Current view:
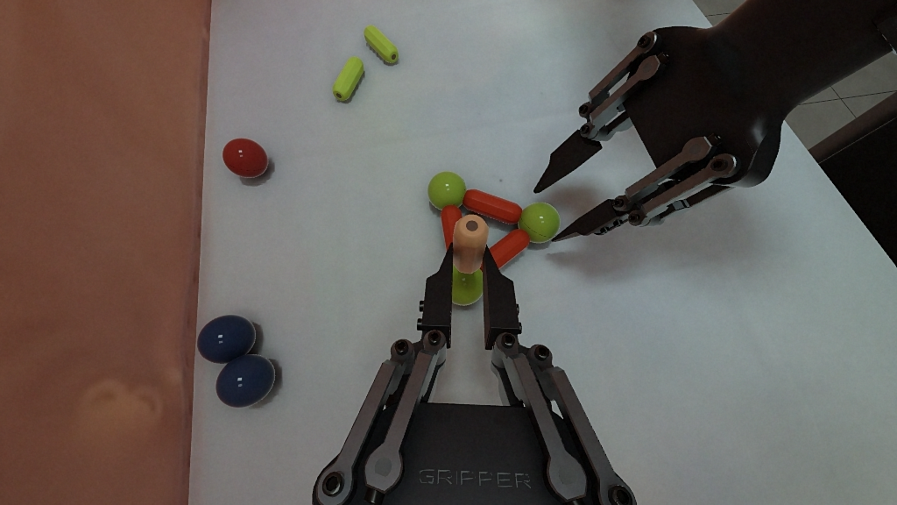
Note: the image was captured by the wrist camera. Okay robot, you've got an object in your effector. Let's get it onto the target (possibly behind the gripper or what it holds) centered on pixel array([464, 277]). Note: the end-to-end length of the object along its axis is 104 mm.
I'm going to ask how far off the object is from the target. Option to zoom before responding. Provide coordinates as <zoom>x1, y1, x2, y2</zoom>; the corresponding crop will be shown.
<zoom>420, 240, 520, 340</zoom>
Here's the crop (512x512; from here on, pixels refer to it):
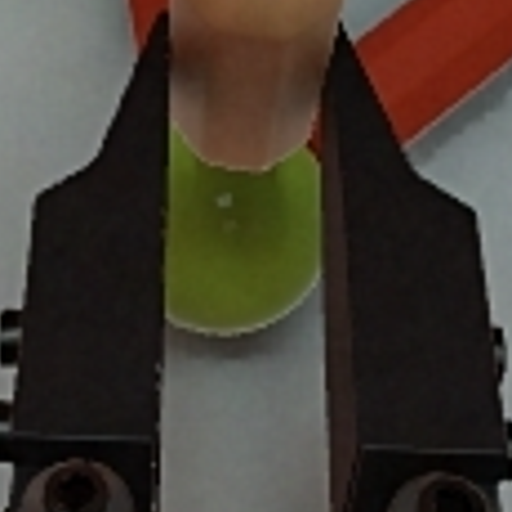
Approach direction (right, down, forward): [-0.01, 0.34, 0.94]
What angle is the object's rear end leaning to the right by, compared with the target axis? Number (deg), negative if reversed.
-2
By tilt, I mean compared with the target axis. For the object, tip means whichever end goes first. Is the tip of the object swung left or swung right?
It's swung right.
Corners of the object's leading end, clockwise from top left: (131, 170), (248, 95), (332, 206), (214, 286)
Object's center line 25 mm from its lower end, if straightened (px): (244, 137)
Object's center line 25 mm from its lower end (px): (239, 124)
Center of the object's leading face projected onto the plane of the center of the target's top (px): (230, 192)
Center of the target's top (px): (229, 191)
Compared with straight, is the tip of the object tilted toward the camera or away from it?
The tip is tilted 4° toward the camera.
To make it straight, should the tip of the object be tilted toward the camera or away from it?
The tip should be tilted 4° away from the camera.
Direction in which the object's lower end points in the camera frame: [0.01, 0.40, 0.92]
